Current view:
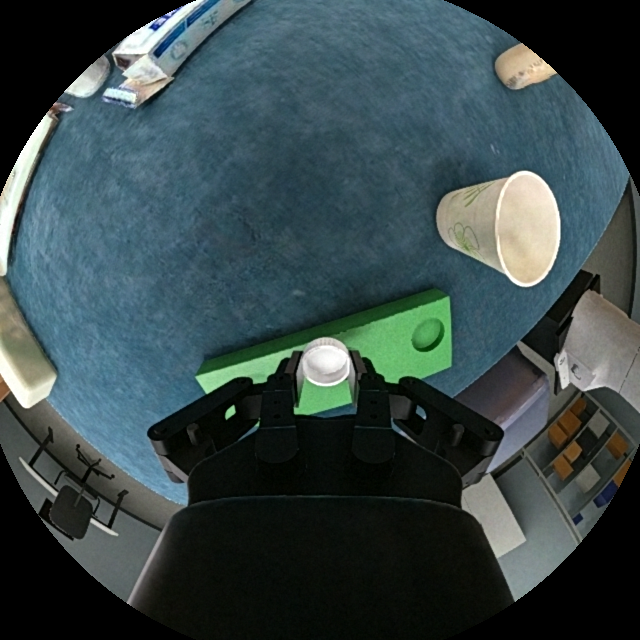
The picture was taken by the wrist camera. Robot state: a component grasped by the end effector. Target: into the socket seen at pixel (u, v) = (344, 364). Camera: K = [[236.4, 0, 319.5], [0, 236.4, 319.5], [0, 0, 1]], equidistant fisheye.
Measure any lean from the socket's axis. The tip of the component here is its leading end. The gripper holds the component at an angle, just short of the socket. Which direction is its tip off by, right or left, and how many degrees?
Right, 6 degrees

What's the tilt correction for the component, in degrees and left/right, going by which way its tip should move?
6° left

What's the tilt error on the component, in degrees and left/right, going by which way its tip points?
6° right

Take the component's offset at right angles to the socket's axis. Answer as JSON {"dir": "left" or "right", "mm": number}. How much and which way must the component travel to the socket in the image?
{"dir": "right", "mm": 12.1}

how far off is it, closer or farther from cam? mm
closer, 25.5 mm

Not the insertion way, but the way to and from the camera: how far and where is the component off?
25.5 mm too close to the camera
